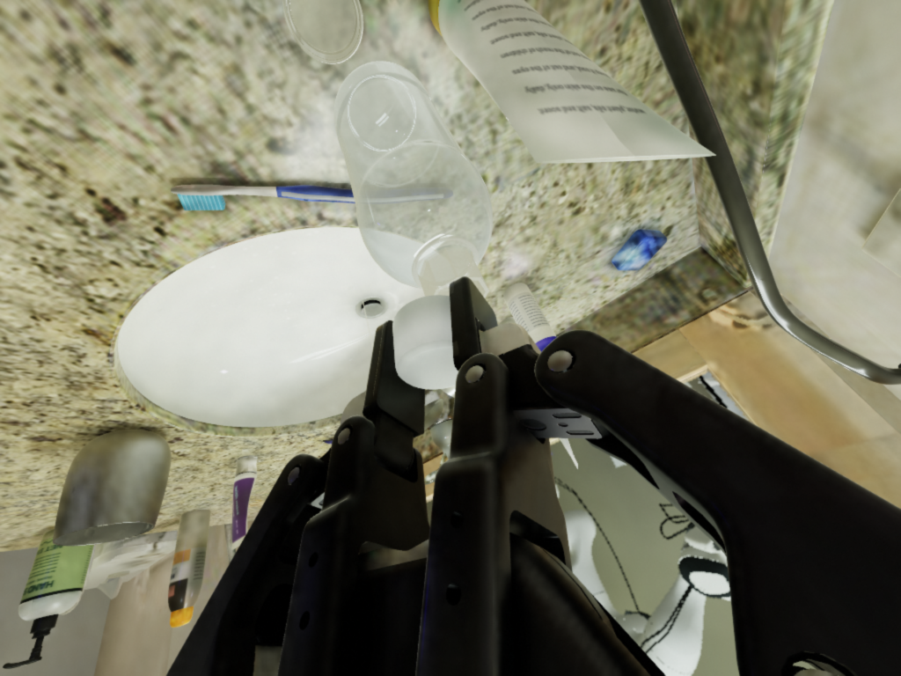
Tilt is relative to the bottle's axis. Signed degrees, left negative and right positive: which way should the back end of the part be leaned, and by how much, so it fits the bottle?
+7°

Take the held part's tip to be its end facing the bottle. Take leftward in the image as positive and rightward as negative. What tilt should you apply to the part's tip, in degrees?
7°

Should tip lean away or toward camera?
toward

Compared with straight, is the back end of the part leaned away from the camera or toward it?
Toward the camera

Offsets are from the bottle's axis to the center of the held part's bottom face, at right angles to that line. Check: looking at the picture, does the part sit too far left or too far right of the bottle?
Too far left

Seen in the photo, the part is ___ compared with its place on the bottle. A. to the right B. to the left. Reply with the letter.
B

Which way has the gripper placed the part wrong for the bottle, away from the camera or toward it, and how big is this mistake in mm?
Toward the camera, 3 mm.
